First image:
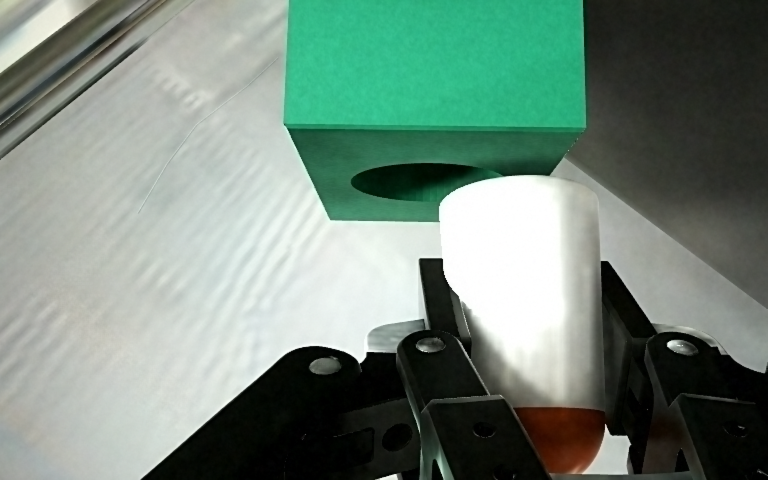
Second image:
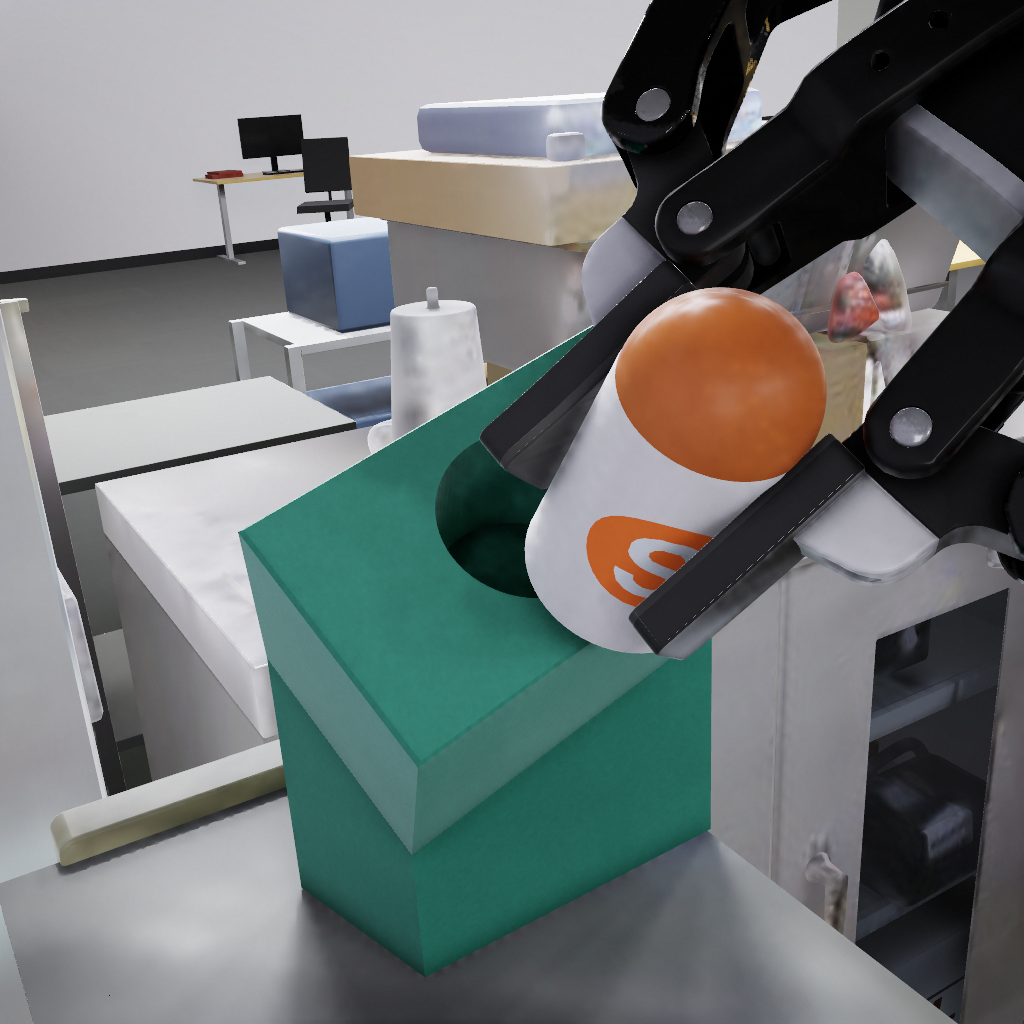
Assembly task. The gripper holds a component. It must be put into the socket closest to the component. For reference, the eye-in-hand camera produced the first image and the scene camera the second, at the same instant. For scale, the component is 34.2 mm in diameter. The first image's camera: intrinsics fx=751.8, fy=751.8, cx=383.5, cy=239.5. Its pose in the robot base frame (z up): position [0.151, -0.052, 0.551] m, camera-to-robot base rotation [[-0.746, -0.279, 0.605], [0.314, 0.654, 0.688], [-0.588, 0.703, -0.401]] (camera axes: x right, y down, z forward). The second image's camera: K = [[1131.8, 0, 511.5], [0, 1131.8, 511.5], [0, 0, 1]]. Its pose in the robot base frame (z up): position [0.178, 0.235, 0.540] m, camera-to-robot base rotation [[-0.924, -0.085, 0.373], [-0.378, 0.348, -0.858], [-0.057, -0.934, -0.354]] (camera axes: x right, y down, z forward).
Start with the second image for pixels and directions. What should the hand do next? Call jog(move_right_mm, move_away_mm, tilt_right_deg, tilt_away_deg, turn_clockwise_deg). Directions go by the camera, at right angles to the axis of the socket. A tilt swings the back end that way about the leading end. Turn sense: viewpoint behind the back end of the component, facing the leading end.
jog(-17.4, 8.8, -6, -6, 0)
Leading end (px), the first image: (517, 204)
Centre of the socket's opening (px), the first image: (428, 184)
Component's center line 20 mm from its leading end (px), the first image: (522, 292)
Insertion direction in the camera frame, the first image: [0.02, -0.99, 0.17]
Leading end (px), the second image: (621, 565)
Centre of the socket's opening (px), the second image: (533, 510)
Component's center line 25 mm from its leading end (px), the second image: (669, 480)
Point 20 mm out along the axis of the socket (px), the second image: (546, 447)
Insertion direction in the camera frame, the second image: [-0.09, 0.51, 0.86]
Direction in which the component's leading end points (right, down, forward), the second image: [-0.22, 0.56, 0.80]
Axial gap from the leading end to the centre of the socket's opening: 4.9 mm
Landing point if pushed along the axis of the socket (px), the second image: (616, 578)
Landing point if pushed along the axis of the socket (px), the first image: (517, 182)
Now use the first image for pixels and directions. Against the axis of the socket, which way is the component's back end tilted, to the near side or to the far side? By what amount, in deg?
8° to the near side
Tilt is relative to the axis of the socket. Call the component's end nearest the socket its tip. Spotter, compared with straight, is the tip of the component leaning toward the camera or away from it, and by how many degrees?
Away from the camera, 8°
